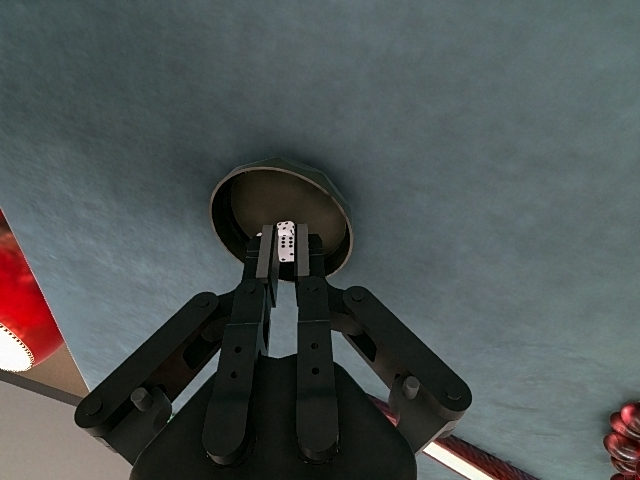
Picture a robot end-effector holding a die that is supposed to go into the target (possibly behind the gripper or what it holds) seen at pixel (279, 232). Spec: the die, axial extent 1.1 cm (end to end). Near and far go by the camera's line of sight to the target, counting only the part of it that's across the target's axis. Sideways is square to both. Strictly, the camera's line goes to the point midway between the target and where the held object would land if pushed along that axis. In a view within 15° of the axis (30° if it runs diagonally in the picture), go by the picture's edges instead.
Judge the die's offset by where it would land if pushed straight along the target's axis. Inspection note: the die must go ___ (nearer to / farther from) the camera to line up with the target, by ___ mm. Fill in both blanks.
Farther from, 2.6 mm

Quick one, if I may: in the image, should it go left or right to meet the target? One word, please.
left

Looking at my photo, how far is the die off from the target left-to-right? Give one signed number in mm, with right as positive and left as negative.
+6.0 mm

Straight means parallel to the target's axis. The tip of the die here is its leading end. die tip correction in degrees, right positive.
18

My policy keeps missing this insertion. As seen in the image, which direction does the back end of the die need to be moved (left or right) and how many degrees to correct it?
Left, 18 degrees

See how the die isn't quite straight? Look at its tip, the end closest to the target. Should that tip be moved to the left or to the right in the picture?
Right
